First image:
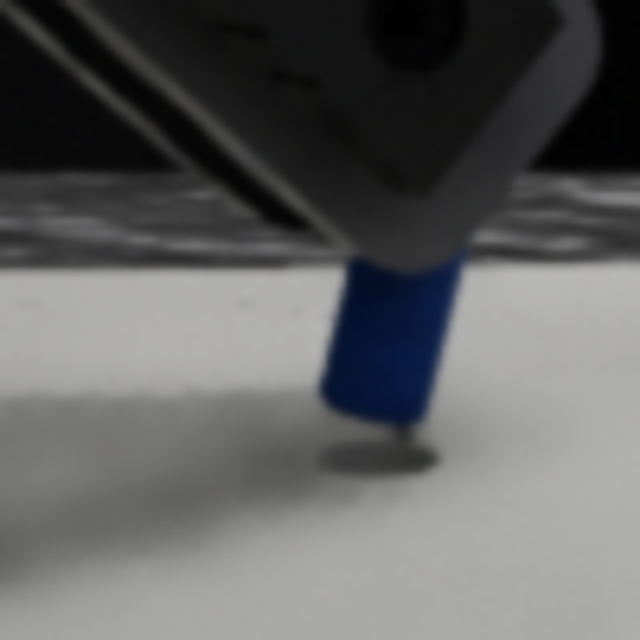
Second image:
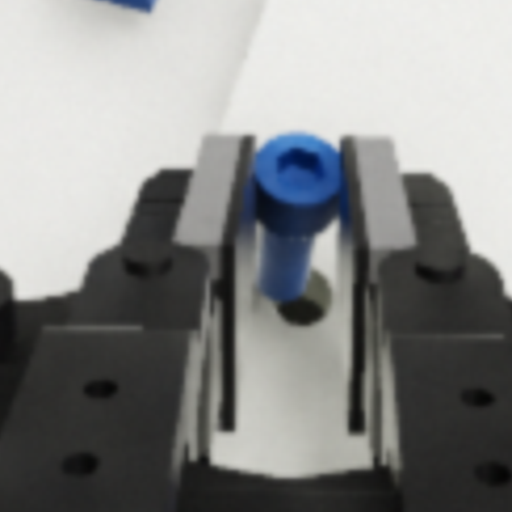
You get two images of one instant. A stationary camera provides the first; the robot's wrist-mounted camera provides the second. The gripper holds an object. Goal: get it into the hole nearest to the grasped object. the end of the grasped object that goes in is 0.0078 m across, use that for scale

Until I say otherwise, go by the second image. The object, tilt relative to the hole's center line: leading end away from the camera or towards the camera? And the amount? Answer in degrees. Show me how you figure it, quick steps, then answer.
If it were straight, the object would be seen about 21° from end-on
It's seen about 34° from end-on
Its rear end leans 34 - 21 = 13° away from the camera, so its leading end points towards the camera
Final answer: towards, 13 degrees
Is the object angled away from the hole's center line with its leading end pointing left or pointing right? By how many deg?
left, 3 degrees
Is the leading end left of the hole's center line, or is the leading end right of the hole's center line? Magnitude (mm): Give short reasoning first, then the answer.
Leading end at (280, 281), hole at (302, 295)
Gap along the axis ≈ 2.3 mm
Pushed straight in, it lands at (280, 286)
Its miss has a component of 22.7 px left
Scale that way ≈ 6.73 px/mm
Offset = 22.7 / 6.73 = 3.4 mm
Final answer: left, 3.4 mm
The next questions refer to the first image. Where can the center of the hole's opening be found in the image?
(373, 455)
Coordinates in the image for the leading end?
(371, 410)
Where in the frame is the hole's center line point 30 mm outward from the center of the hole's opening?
(378, 13)
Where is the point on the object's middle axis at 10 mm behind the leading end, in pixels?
(404, 273)
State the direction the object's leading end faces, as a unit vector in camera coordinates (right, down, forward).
[-0.26, 0.95, 0.19]
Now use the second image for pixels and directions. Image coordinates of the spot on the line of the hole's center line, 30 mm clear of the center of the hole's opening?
(311, 210)
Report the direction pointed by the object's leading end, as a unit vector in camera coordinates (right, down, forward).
[-0.10, 0.70, 0.71]
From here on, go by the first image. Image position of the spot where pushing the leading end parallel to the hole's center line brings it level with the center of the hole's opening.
(370, 441)
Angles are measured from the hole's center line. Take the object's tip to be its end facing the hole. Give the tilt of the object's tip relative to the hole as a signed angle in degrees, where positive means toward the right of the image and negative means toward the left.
-13°
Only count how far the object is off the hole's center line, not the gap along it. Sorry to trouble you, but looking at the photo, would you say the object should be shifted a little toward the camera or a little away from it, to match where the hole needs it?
toward
